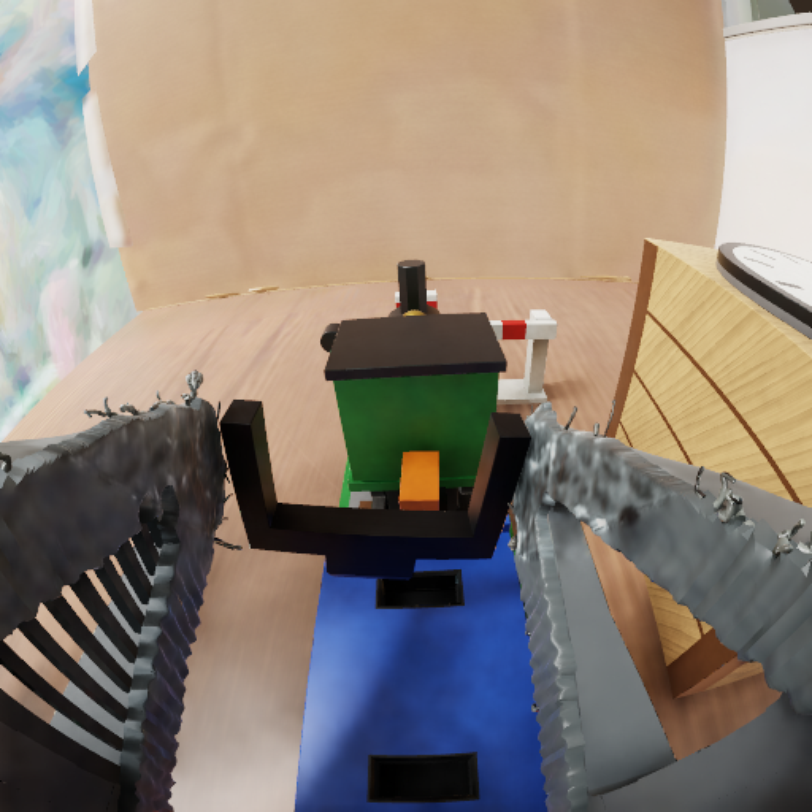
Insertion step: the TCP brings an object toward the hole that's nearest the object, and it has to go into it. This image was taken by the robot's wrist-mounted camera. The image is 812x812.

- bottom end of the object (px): [370, 567]
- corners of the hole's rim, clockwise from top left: [380, 575], [457, 572], [460, 602], [379, 605]
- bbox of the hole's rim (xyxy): [379, 572, 460, 605]
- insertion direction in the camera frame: [0.06, 0.81, 0.58]
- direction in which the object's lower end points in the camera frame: [-0.08, 0.85, 0.52]
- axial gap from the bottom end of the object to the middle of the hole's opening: 17.5 mm
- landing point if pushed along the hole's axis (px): [378, 600]
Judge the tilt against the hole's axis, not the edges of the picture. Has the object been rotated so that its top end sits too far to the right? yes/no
yes
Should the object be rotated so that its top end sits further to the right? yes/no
no
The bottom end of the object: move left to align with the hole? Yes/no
no
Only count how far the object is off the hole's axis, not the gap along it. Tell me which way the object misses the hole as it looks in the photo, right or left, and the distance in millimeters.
Left, 11.5 millimeters
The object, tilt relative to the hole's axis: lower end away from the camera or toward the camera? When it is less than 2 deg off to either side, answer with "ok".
toward
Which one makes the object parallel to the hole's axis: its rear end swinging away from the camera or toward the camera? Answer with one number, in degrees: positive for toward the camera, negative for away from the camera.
2.8
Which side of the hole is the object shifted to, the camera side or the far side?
The camera side, 1.7 mm.
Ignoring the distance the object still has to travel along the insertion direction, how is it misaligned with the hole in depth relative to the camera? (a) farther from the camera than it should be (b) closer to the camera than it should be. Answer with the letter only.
b
